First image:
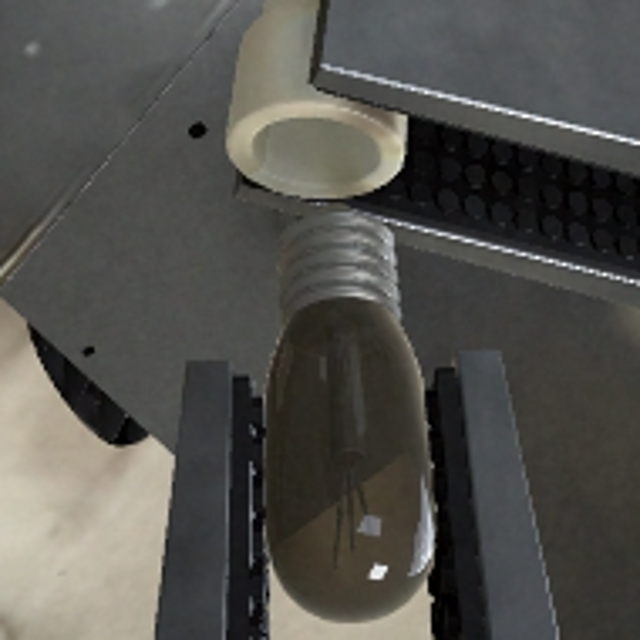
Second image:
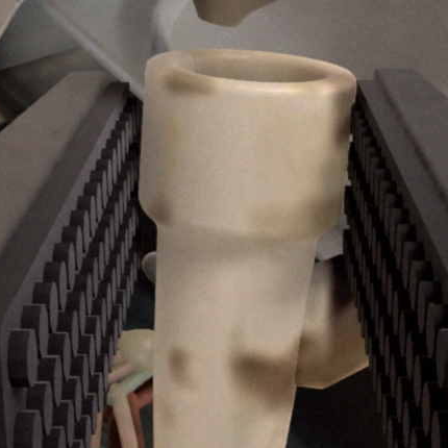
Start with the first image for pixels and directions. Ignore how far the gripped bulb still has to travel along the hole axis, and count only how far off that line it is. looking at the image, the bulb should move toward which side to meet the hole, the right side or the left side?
the left side
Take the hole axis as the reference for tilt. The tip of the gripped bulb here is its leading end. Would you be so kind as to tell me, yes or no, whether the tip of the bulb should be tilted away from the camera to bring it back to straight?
No
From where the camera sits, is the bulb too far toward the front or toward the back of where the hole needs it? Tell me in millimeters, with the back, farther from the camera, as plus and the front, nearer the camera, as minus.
+4.8 mm
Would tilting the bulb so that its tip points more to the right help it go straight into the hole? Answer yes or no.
yes
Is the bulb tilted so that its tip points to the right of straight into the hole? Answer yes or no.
no
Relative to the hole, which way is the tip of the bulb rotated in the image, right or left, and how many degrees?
Left, 6 degrees
